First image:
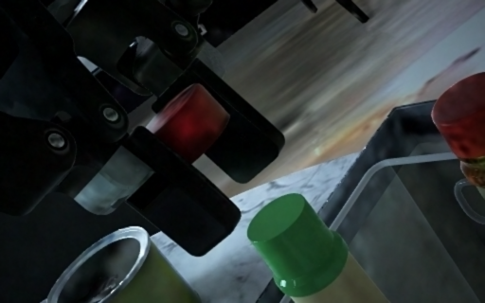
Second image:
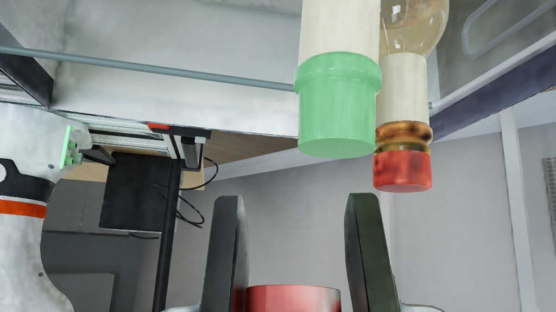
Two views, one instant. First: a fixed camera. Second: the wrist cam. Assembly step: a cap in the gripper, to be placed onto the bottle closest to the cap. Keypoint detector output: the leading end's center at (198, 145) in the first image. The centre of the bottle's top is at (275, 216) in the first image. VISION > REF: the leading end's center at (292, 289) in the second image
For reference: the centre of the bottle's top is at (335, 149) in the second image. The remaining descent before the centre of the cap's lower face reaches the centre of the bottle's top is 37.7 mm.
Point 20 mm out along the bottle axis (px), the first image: (239, 169)
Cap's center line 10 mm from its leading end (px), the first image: (173, 120)
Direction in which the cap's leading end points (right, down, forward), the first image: [0.68, 0.69, 0.25]
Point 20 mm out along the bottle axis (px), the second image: (335, 222)
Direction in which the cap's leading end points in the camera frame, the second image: [0.03, -0.90, 0.43]
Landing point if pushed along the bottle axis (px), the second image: (297, 150)
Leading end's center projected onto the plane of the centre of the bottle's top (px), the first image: (270, 239)

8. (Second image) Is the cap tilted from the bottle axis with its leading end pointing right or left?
Left

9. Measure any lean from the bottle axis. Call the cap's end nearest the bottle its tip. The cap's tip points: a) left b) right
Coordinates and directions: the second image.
a

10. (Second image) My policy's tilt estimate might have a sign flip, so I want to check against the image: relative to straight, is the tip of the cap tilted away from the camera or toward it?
The tip is tilted away from the camera.

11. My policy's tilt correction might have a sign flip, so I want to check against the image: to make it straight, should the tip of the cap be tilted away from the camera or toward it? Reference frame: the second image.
The tip should be tilted toward the camera.

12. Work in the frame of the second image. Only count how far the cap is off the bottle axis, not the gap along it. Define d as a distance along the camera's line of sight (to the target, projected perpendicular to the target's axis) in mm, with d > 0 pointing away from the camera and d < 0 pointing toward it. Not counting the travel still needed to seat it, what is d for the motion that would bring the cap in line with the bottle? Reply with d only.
-2.0

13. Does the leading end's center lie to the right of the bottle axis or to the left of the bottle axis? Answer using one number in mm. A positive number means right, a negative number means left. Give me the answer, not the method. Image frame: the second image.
-10.6

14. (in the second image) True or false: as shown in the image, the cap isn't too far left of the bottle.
False

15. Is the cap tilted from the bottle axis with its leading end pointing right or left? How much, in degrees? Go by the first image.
7° right

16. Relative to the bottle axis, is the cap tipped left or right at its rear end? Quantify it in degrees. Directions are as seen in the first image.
7° left
